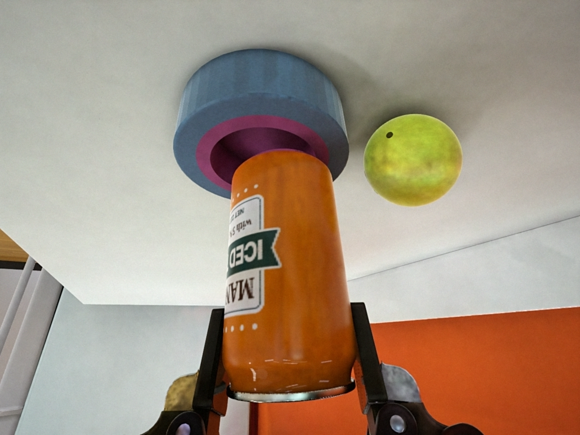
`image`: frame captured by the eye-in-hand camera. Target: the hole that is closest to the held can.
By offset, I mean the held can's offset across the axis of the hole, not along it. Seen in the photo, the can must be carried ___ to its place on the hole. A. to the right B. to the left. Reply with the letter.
B

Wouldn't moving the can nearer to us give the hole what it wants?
Yes

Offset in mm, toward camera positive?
-3.4 mm

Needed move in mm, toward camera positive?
3.4 mm
